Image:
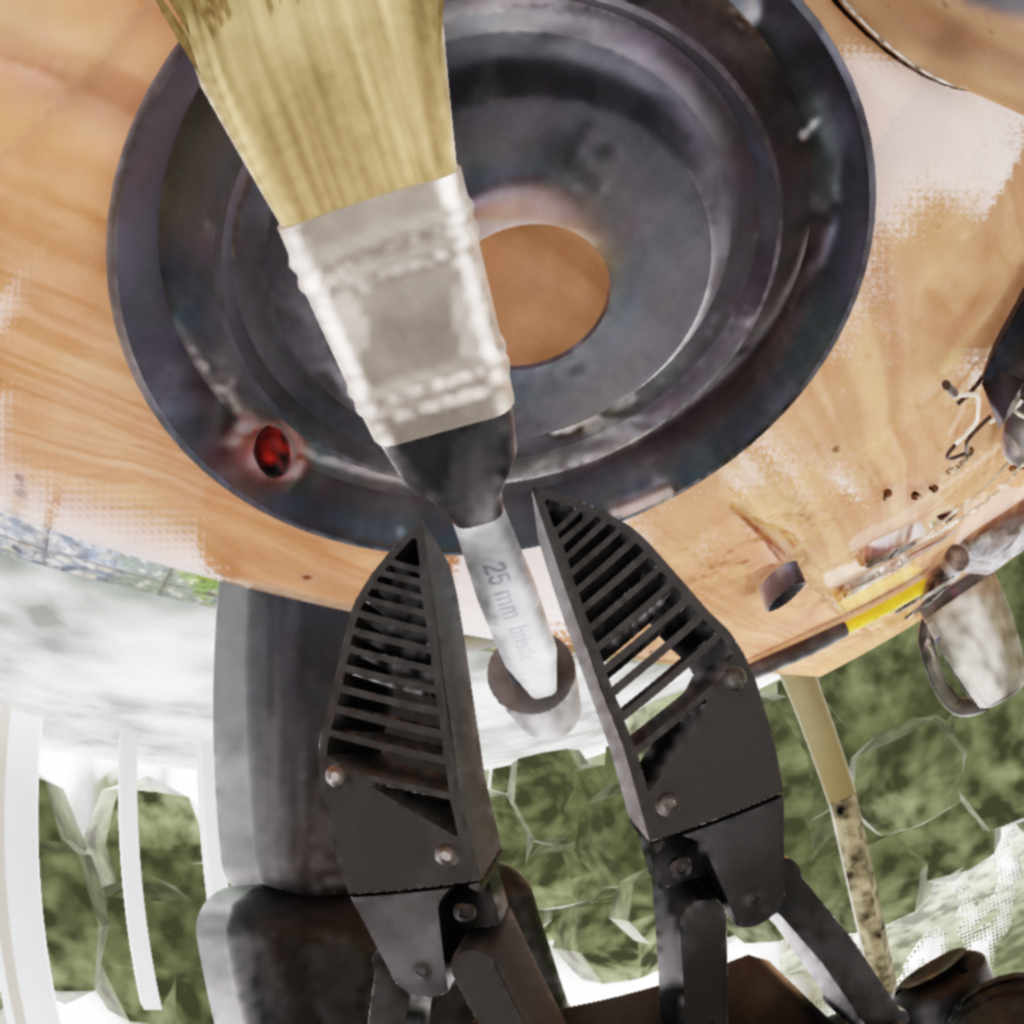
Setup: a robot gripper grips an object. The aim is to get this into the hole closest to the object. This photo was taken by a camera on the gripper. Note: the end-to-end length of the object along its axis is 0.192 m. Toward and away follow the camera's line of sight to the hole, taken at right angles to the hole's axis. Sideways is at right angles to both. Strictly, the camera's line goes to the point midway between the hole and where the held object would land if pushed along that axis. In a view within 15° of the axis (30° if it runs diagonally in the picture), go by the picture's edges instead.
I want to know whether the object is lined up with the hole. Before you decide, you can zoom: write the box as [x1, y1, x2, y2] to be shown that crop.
[490, 640, 620, 770]
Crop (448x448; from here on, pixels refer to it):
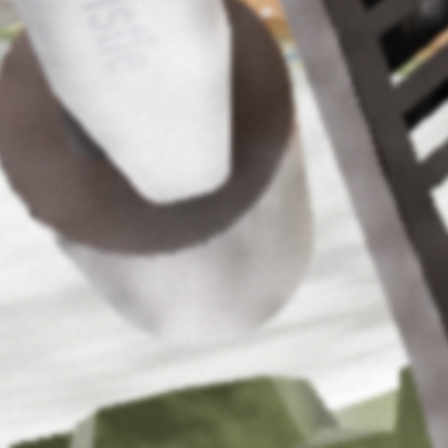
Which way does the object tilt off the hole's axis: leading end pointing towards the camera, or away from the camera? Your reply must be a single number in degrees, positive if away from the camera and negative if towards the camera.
-6
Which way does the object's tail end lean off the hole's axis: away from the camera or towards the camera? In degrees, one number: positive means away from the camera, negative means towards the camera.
6
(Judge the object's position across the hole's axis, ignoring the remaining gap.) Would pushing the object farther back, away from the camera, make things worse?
No
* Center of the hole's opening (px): [140, 107]
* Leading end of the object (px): [182, 168]
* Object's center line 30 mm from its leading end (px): [136, 48]
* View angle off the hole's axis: 17 degrees
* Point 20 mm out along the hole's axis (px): [112, 48]
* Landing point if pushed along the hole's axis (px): [185, 176]
